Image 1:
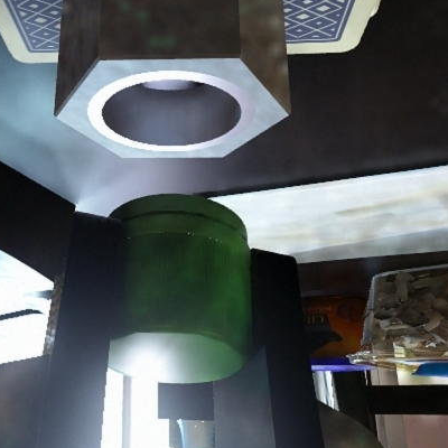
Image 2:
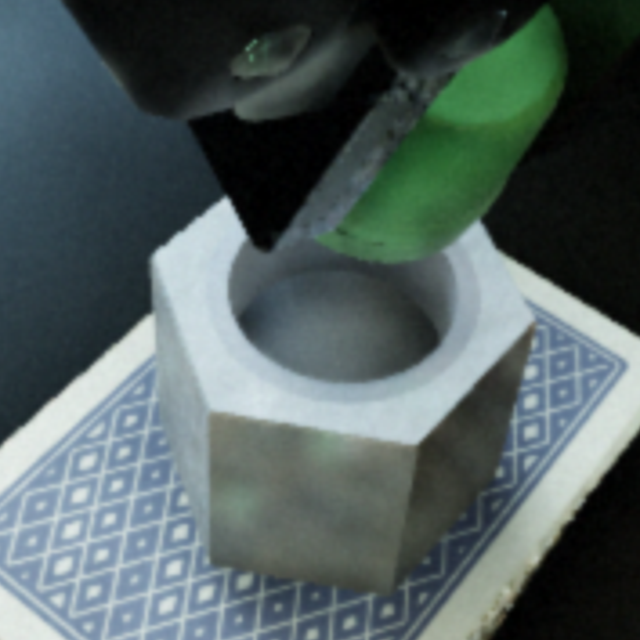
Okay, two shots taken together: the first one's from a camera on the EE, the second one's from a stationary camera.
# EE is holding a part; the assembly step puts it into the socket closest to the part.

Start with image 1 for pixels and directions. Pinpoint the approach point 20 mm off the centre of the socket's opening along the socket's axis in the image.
(170, 215)

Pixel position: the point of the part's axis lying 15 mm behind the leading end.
(171, 314)

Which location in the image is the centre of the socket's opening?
(171, 116)

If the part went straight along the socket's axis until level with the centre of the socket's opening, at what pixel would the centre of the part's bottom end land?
(174, 111)

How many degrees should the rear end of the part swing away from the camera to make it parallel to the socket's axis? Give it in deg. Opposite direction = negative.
+15

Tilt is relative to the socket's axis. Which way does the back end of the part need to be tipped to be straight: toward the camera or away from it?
The back end needs to be tipped away from the camera.

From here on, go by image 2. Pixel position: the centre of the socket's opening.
(343, 287)

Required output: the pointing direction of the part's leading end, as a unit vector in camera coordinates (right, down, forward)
[-0.31, 0.52, 0.80]

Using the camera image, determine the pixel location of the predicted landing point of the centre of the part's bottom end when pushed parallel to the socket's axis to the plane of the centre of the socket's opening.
(353, 300)

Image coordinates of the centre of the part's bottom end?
(369, 156)

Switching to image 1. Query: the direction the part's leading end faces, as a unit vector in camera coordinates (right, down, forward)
[0.06, -0.83, 0.56]

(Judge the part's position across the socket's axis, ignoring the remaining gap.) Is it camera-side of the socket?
Yes.

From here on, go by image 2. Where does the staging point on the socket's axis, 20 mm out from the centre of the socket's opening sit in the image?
(355, 170)

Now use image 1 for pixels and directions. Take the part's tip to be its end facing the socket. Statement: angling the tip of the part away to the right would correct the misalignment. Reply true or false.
false

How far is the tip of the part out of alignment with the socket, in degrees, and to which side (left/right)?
2 degrees, right

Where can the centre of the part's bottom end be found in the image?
(174, 234)

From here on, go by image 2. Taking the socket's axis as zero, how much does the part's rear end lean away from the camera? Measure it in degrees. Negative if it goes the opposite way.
-8

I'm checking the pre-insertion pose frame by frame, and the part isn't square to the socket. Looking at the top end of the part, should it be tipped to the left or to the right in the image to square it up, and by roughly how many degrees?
To the left, about 14°

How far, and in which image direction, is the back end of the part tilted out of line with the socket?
14° to the right

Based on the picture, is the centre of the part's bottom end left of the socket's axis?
No
